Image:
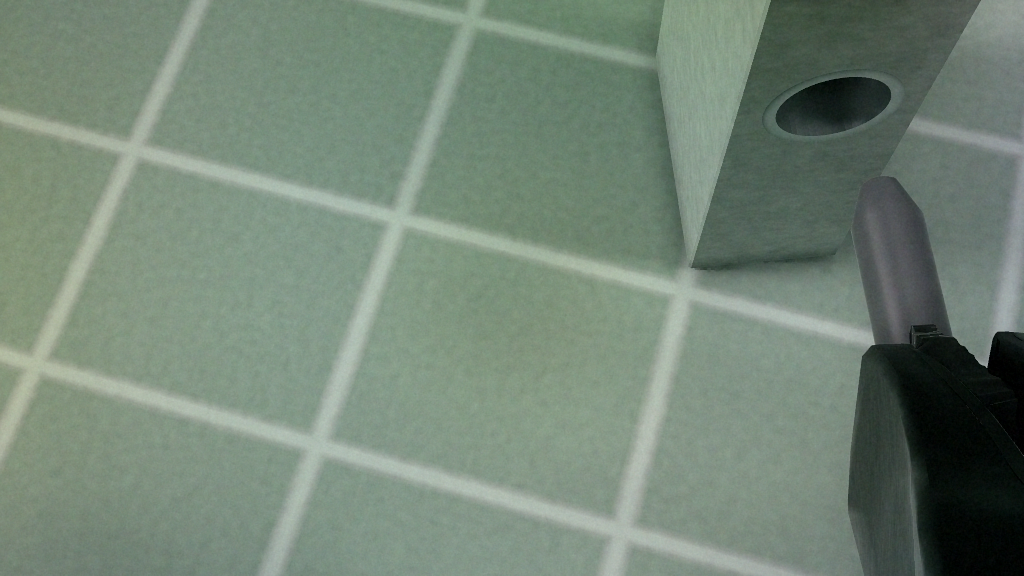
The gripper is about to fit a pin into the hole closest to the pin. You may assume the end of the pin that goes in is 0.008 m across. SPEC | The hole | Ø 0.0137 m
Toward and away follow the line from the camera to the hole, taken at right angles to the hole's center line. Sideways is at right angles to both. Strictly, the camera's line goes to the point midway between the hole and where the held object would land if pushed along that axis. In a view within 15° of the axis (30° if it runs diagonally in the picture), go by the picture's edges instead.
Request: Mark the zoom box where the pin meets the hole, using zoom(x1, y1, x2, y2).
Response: zoom(604, 0, 1024, 420)
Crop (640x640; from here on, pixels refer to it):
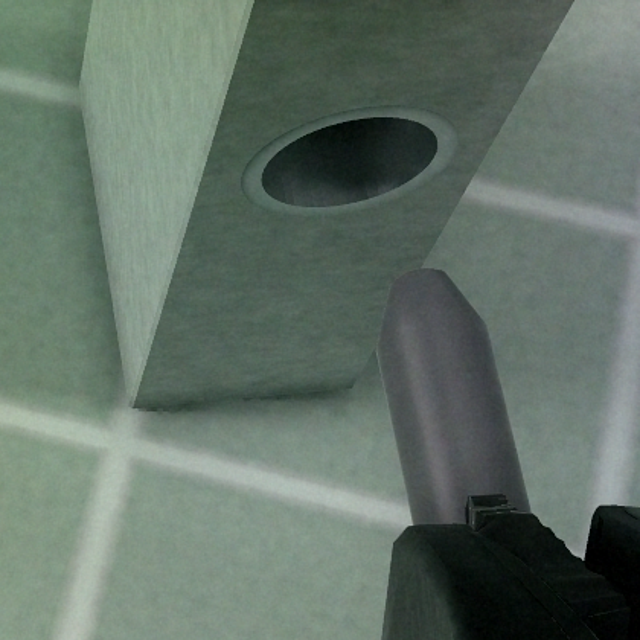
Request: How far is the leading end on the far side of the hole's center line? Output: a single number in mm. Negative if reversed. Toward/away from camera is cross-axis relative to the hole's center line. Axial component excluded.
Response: -3.5
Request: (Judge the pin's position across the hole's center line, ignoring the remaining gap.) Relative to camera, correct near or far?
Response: Far
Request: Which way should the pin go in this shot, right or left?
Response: It should go left.
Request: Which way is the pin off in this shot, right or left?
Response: It's off to the right.
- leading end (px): (417, 278)
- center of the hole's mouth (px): (348, 164)
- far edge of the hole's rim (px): (358, 201)
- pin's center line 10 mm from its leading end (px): (445, 402)
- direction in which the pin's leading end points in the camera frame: [-0.09, -0.93, 0.36]
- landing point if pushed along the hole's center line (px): (384, 133)
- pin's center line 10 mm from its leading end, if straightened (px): (445, 401)
